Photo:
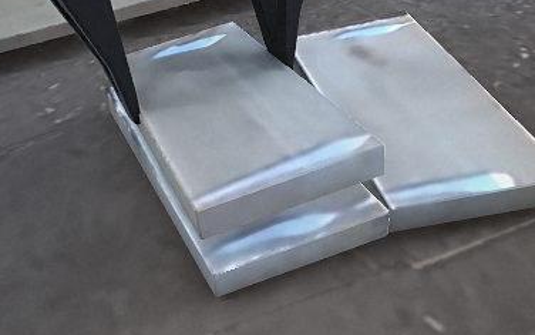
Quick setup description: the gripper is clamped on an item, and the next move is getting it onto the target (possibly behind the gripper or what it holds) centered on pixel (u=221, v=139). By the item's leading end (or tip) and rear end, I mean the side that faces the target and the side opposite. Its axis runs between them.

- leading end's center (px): [222, 120]
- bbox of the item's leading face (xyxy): [110, 44, 388, 241]
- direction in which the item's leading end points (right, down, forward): [0.20, 0.84, 0.50]
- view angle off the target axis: 52°
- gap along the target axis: 12.2 mm
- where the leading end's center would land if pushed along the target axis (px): [224, 140]
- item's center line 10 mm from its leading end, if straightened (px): [220, 103]
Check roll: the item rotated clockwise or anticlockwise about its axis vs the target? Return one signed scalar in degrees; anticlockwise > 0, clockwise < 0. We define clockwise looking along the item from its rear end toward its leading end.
-3
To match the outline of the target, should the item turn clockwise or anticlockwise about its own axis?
anticlockwise
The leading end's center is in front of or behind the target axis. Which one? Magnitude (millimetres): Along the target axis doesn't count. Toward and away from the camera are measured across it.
in front, 1.1 mm
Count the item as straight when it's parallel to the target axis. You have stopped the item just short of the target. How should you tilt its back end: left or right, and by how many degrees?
Right, 3°
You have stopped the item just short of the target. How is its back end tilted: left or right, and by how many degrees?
Left, 3°
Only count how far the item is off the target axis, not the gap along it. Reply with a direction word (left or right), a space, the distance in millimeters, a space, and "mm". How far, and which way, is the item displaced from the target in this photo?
right 1.2 mm
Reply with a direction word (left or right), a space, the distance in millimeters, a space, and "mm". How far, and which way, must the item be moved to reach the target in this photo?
left 1.2 mm
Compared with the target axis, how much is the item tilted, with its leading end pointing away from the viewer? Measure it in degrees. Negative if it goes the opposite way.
-6
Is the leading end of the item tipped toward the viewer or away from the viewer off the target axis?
toward
